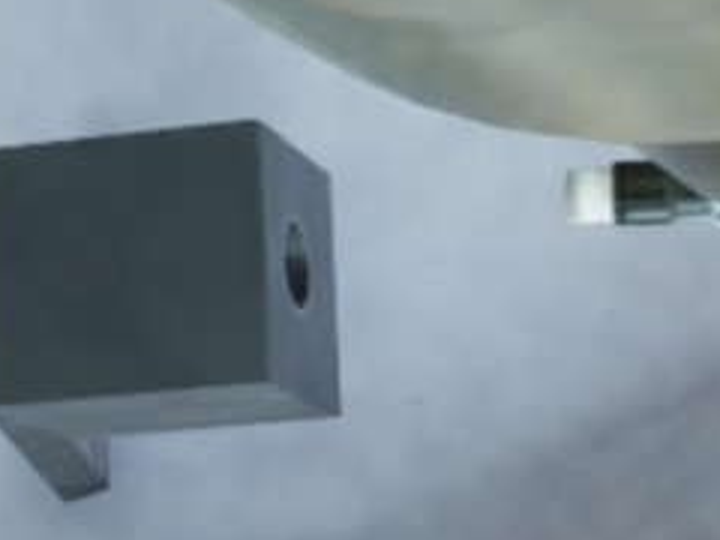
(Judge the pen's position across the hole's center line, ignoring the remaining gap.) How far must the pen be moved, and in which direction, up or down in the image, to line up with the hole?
5 mm down
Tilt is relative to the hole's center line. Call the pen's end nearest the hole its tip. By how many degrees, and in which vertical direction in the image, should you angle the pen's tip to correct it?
4° down
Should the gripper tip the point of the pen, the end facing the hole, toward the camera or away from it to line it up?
Away from it
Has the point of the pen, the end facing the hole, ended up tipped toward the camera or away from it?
Toward the camera
